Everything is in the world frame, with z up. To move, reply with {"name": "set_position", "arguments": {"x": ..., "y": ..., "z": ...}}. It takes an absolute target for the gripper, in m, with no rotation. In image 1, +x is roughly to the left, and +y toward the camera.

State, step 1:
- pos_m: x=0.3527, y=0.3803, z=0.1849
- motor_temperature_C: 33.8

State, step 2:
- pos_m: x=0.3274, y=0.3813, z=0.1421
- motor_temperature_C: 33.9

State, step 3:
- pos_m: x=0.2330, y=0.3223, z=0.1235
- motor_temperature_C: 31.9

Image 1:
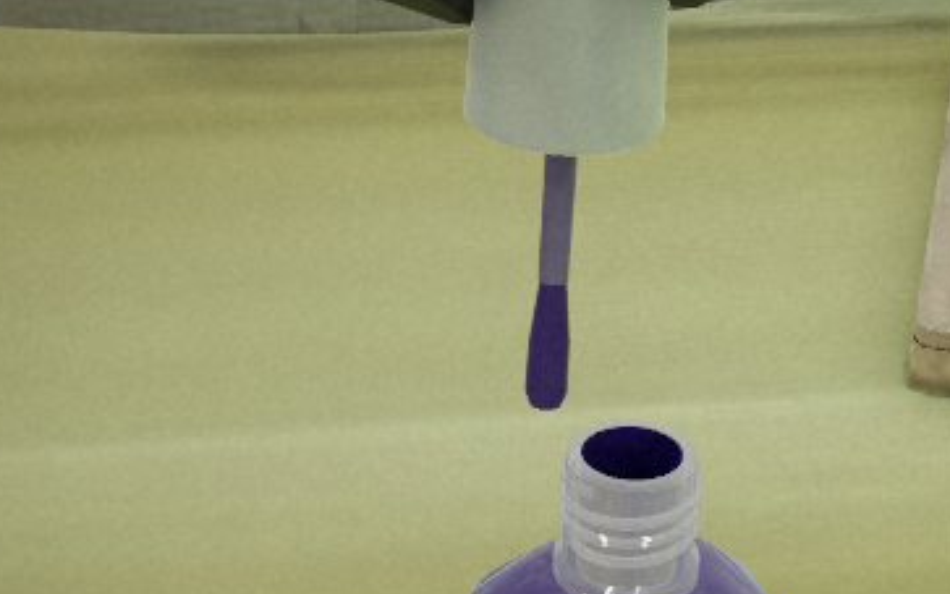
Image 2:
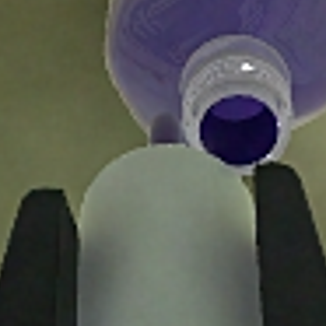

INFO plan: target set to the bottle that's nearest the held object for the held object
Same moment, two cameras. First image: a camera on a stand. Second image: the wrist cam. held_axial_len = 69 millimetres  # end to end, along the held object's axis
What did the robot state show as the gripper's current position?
x=0.2330, y=0.3223, z=0.1235

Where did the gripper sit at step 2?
x=0.3274, y=0.3813, z=0.1421

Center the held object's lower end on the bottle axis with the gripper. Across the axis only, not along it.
{"name": "set_position", "arguments": {"x": 0.2250, "y": 0.3260, "z": 0.1235}}
